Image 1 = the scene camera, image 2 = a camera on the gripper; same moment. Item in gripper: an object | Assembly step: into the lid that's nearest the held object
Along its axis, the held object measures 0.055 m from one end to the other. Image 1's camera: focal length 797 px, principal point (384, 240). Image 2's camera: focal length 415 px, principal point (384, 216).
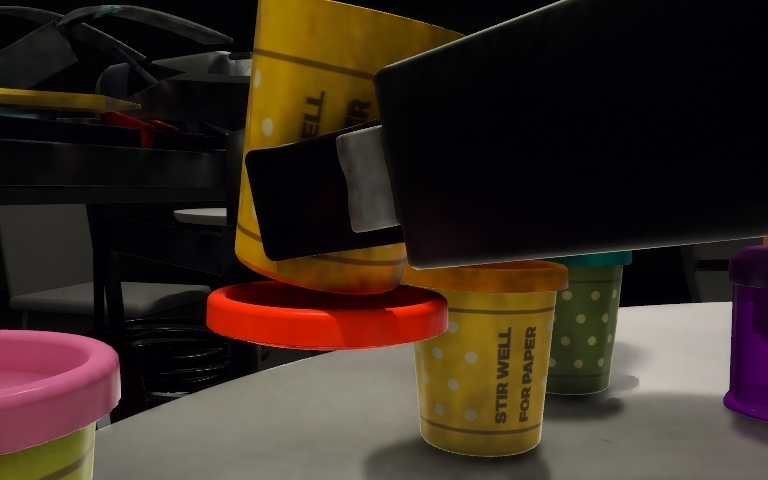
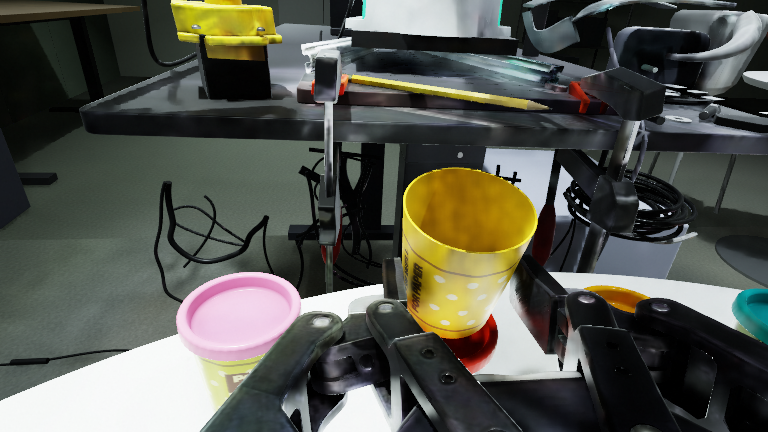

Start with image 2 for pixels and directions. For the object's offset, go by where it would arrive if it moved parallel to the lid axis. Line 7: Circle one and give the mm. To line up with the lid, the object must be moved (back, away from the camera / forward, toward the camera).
Forward, toward the camera, 7 mm
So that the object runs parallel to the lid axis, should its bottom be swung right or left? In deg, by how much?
3 degrees right
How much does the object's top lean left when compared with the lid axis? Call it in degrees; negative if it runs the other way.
-3
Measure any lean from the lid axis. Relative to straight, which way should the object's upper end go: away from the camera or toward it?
Its upper end should go away from the camera.
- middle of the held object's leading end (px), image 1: (317, 270)
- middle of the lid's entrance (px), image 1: (329, 294)
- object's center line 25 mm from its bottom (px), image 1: (340, 159)
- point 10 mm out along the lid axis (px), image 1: (329, 247)
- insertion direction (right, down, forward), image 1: [-0.01, 1.00, 0.07]
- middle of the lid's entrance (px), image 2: (437, 319)
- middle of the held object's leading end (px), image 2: (445, 302)
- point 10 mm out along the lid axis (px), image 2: (440, 301)
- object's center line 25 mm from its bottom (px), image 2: (455, 264)
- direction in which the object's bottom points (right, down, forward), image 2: [-0.06, 0.75, 0.66]
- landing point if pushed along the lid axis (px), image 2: (444, 311)
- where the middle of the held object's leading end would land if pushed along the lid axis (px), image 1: (317, 290)
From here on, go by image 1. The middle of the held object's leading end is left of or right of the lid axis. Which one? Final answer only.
left
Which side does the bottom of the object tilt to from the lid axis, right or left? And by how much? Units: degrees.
11 degrees left
